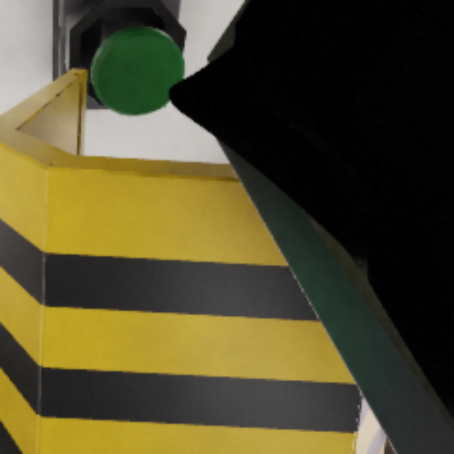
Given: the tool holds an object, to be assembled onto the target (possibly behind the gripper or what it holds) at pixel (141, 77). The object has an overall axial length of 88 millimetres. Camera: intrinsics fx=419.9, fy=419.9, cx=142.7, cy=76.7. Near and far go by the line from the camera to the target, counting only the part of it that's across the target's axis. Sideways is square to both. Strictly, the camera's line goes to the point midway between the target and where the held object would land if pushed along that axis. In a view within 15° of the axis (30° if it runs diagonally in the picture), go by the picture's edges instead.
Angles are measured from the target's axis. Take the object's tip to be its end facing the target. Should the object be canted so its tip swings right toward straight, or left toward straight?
Left

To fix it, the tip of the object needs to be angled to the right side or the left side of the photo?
It needs to be angled to the left side.

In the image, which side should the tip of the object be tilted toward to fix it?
Left

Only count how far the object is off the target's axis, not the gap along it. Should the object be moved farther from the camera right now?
No

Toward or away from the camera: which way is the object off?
Away from the camera

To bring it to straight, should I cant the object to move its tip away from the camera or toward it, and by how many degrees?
Tip toward the camera, 23°
